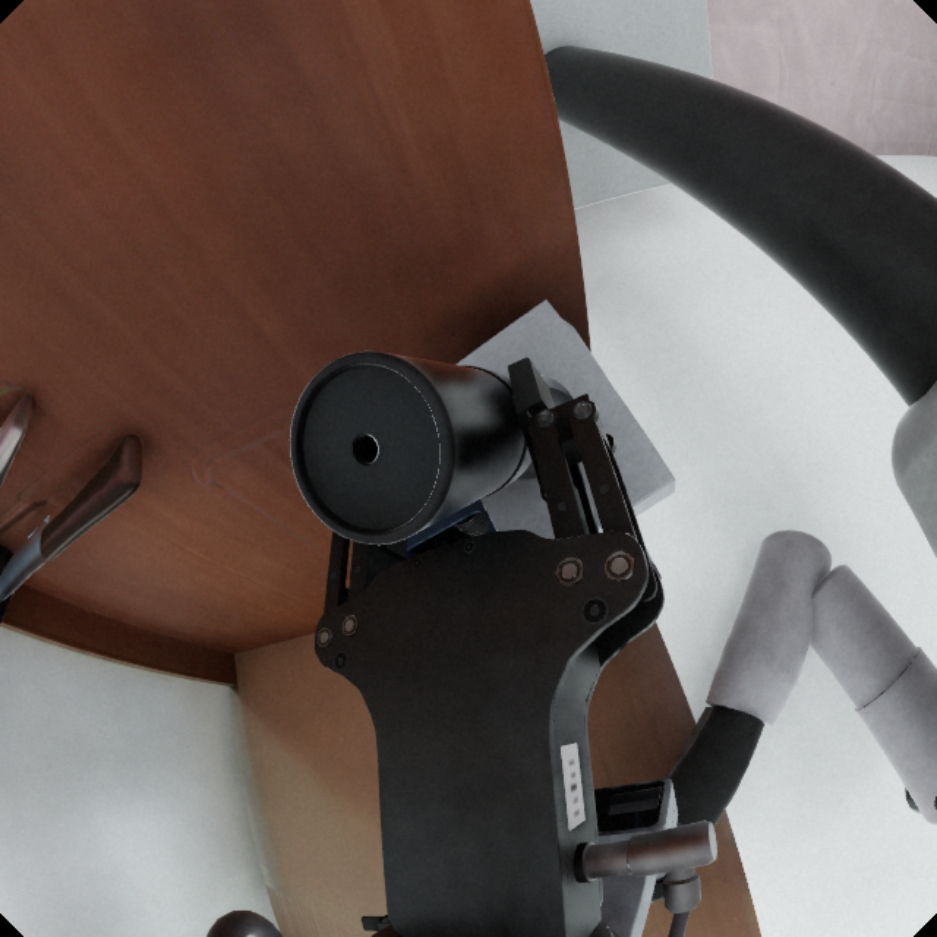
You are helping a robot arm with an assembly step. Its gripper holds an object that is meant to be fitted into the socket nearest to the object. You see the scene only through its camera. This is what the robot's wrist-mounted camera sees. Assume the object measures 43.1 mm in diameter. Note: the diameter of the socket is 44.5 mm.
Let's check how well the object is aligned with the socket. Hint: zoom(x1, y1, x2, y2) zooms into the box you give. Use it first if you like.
zoom(210, 250, 610, 650)
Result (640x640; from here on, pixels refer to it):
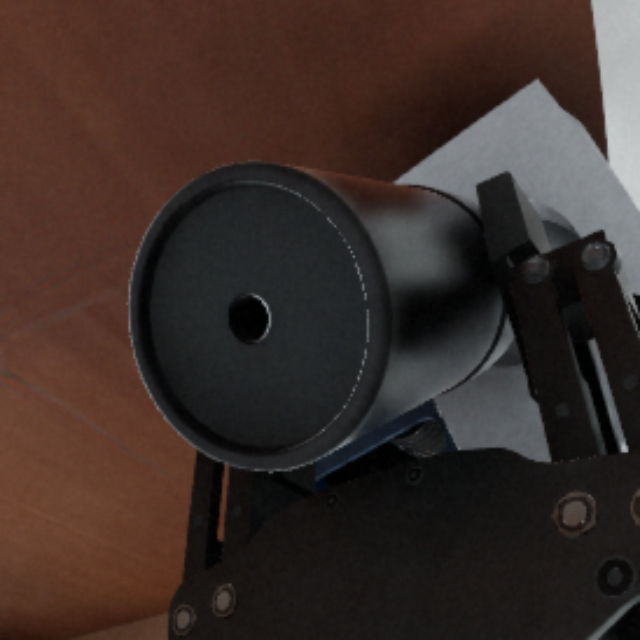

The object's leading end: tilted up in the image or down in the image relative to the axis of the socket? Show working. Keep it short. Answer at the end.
Leading end at (430, 288)
50 mm back along its center line: (329, 305)
If it were straight, that would be at (303, 213)
The difference has a component of 90.9 px down in the image
At about 5.99 px/mm, that's 90.9 / 5.99 = 15.2 mm
Its tail end leans asin(15.2 / 50) = 18° that way, so its leading end points up in the image
So: Up

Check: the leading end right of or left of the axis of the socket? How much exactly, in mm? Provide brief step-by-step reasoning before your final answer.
Leading end at (430, 288), socket at (503, 279)
Gap along the axis ≈ 27.2 mm
Pushed straight in, it lands at (473, 315)
Its miss has a component of 31.0 px left
Scale that way ≈ 3.71 px/mm
Offset = 31.0 / 3.71 = 8.4 mm
So: 8.4 mm left

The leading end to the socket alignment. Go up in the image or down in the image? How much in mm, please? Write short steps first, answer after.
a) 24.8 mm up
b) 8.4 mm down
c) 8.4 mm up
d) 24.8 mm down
Leading end at (430, 288), socket at (503, 279)
Gap along the axis ≈ 27.2 mm
Pushed straight in, it lands at (473, 315)
Its miss has a component of 31.8 px down in the image
Scale that way ≈ 3.8 px/mm
Offset = 31.8 / 3.8 = 8.4 mm
So: c

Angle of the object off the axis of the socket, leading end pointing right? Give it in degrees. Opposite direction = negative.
-4

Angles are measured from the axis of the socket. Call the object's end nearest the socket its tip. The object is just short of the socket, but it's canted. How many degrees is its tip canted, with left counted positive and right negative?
+4°

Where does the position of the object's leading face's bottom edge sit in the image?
(440, 385)

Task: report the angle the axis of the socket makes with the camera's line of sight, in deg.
24

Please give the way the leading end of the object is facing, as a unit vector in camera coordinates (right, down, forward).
[0.34, -0.13, 0.93]

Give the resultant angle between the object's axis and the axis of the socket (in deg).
18
